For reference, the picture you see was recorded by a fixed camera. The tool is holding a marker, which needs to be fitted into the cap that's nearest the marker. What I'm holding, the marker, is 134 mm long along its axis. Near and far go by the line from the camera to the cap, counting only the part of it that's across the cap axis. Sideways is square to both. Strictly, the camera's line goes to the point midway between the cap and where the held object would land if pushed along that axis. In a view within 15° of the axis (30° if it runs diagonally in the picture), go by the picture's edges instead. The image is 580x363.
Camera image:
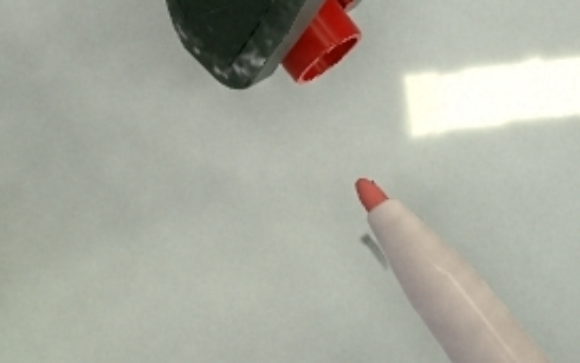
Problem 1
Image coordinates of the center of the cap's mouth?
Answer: (329,59)
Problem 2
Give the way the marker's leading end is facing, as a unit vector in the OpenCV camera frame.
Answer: [-0.50, -0.76, 0.42]
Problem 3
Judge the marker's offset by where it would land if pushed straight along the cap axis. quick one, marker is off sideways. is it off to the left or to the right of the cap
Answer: to the left
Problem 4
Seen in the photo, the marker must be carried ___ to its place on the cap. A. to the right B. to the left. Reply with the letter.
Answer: A
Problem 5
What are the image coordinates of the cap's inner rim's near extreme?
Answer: (325,53)
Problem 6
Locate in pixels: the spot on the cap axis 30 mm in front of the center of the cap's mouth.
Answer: (482,248)
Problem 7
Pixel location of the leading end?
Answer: (358,179)
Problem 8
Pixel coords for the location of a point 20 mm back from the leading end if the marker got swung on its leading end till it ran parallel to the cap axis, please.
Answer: (468,319)
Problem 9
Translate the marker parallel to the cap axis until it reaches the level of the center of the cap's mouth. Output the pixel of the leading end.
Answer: (281,81)
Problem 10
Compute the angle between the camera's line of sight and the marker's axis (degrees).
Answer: 76°
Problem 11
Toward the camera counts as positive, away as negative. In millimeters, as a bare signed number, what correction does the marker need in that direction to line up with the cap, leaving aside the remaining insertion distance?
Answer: -7.1
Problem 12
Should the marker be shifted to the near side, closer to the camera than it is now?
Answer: No
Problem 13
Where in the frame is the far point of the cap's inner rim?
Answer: (333,64)
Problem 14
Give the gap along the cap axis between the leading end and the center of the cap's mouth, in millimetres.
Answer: 15.3 mm
